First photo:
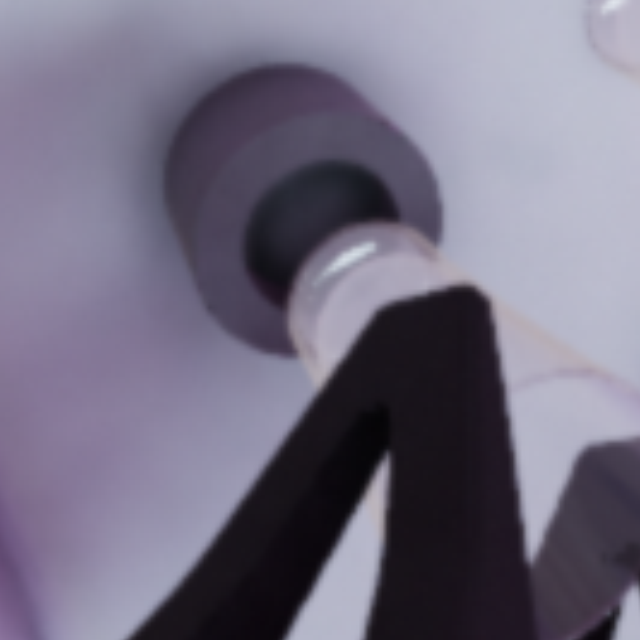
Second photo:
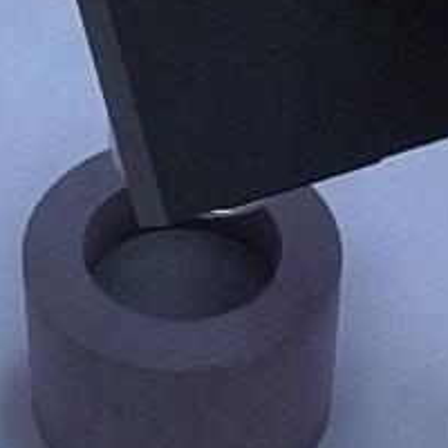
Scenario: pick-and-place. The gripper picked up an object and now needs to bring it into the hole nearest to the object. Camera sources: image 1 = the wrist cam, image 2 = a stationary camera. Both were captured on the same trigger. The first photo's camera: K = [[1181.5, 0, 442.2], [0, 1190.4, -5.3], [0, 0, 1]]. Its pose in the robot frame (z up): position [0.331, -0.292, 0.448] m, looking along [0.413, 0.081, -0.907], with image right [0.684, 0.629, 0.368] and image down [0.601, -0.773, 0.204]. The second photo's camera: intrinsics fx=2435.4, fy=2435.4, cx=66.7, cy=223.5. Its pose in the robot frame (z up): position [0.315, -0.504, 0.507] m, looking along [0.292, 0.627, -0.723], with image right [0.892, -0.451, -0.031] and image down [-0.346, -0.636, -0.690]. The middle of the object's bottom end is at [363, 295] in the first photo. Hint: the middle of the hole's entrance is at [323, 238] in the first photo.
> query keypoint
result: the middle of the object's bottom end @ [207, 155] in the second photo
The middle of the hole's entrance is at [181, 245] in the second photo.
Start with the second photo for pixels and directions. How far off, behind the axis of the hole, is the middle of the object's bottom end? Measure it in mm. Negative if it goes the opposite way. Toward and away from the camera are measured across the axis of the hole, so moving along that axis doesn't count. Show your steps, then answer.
The second photo: leading end at [207, 155], hole at [181, 245]
The first photo: leading end at [363, 295], hole at [323, 238]
Let g be the gap along the axis, d the offset away from the second photo's camera, and s the offset to the right in the second photo
s ≈ 3.0 mm
In the second photo it looks 11.0 mm out along the axis: 0.68 g + 0.73 d - 0.01 s = 11.0
In the first photo it looks 0.0 mm across the axis (right is positive): 0.98 d - 0.22 s = 0.0
Solving: g = 15.5 mm, d = 0.7 mm
Final answer: 0.7

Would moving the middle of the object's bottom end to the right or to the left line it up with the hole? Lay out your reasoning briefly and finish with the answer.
Leading end at [207, 155], hole at [181, 245]
Gap along the axis ≈ 15.4 mm
Pushed straight in, it lands at [205, 241]
Its miss has a component of 24.0 px to the right
Scale that way ≈ 7.89 px/mm
Offset = 24.0 / 7.89 = 3.0 mm
Final answer: left
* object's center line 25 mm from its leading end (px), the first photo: [431, 380]
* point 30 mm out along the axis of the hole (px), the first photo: [385, 326]
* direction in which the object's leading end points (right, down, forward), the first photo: [-0.40, -0.20, 0.89]
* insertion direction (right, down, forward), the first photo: [-0.37, -0.20, 0.91]
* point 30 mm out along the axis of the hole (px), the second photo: [182, 71]
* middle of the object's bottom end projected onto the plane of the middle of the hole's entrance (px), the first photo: [333, 252]

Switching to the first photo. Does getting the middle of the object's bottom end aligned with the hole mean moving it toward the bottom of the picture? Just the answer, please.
no

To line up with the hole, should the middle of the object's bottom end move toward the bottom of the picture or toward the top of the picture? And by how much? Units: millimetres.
2.7 mm up
